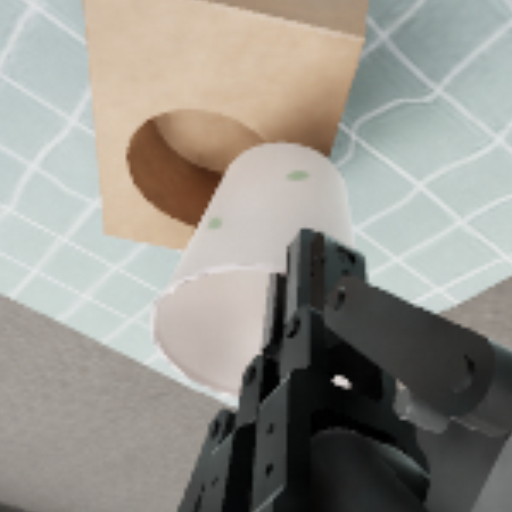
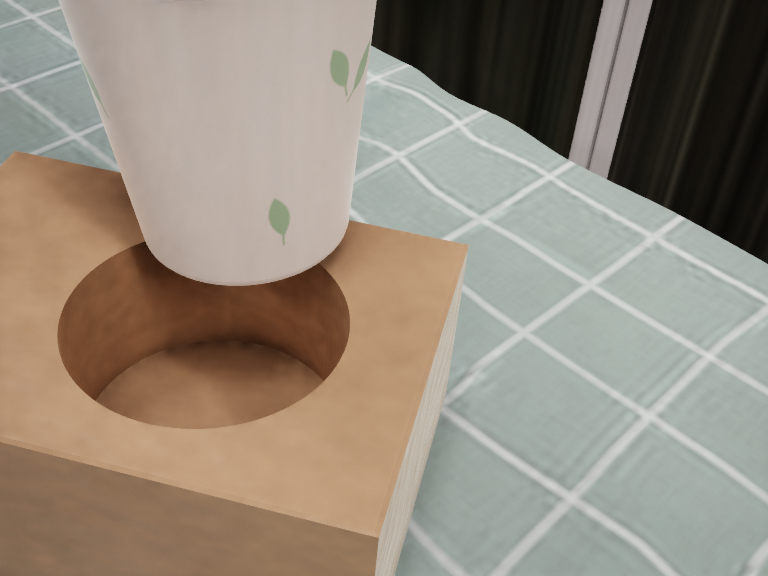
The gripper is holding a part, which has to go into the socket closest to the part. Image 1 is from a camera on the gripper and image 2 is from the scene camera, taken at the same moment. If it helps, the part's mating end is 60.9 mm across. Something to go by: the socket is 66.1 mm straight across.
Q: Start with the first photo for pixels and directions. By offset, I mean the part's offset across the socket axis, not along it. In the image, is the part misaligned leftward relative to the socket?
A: No
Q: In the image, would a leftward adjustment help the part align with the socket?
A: Yes
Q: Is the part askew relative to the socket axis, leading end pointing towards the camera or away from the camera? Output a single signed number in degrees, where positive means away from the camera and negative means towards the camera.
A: 4
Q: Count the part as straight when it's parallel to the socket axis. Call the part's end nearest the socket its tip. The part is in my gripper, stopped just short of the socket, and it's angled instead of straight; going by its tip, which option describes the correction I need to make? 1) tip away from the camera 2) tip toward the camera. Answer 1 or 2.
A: 2
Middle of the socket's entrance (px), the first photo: (205, 175)
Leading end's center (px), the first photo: (284, 191)
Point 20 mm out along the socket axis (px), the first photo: (194, 209)
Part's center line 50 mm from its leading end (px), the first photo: (270, 280)
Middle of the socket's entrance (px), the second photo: (206, 319)
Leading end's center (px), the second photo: (247, 226)
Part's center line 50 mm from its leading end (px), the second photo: (228, 44)
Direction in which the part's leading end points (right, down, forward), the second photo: [0.00, 0.77, 0.64]
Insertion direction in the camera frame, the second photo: [-0.06, 0.75, 0.66]
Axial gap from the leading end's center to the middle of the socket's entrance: 2 mm
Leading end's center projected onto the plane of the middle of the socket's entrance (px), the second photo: (247, 231)
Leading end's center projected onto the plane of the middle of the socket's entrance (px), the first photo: (285, 188)
